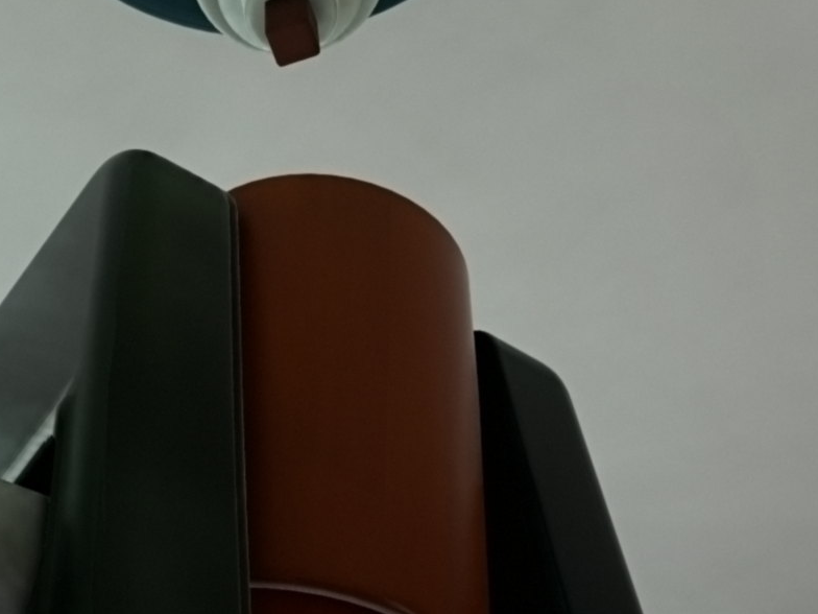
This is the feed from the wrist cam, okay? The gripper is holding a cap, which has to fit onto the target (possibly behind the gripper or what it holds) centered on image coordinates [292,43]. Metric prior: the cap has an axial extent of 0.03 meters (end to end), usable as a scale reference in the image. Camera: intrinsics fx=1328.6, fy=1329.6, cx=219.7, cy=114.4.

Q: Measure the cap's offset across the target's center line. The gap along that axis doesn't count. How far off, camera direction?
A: 4.1 mm too far from the camera.
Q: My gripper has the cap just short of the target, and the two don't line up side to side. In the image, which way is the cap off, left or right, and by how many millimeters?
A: Right, 0.7 mm
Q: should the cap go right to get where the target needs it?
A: no
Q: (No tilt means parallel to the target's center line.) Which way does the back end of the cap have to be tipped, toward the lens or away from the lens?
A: Toward the lens
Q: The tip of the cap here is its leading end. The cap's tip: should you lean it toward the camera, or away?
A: away
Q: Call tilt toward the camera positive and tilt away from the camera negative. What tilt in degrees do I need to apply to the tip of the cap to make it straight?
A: -14°
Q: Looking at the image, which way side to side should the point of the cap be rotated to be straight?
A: Left
